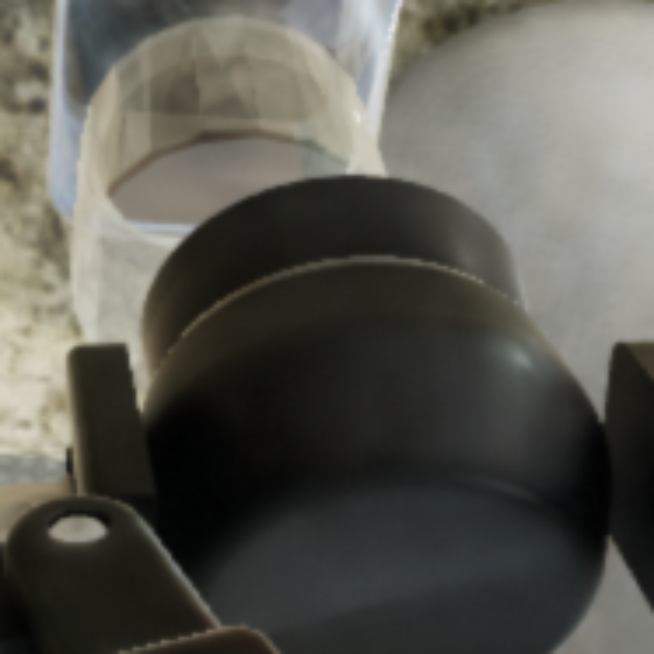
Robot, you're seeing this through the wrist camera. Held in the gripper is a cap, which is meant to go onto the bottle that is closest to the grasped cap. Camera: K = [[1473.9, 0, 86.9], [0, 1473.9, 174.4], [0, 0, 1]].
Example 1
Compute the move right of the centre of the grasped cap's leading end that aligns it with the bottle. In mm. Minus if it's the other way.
-10

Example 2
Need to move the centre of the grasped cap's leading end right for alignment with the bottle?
no

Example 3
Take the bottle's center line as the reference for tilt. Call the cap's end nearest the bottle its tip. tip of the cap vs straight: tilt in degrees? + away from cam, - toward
-11°

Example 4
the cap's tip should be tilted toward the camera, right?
no

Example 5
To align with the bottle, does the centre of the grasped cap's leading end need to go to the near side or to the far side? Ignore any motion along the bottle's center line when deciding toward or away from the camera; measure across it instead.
near side

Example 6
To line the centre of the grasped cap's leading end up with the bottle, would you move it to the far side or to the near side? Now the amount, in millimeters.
near side, 3 mm
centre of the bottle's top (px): [240, 288]
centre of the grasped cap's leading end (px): [330, 322]
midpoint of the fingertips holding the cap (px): [358, 407]
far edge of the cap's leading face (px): [347, 447]
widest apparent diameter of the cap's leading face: 384 px
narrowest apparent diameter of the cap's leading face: 271 px
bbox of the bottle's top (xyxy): [76, 139, 407, 421]
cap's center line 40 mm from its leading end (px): [386, 589]
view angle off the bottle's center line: 32°
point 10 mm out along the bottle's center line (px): [245, 330]
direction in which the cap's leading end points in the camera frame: [-0.02, -0.62, 0.79]
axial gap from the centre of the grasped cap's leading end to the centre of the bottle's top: 6 mm
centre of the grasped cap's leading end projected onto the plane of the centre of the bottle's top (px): [324, 295]
